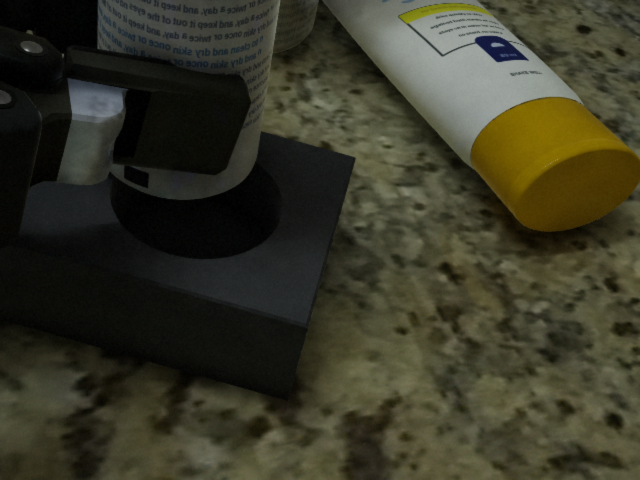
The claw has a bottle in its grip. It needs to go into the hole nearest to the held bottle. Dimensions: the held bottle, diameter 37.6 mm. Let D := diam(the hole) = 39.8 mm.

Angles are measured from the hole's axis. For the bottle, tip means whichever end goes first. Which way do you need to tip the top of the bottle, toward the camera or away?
toward
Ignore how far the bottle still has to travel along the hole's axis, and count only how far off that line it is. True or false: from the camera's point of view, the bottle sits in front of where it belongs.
False
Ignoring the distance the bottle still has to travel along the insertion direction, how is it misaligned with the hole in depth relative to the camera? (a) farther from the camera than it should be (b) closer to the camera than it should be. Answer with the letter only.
a
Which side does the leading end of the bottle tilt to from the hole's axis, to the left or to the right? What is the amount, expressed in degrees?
right, 1°
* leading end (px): (177, 156)
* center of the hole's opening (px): (198, 196)
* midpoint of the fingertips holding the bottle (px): (218, 77)
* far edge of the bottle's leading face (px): (183, 114)
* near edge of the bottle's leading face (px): (171, 203)
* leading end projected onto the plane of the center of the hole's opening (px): (177, 159)
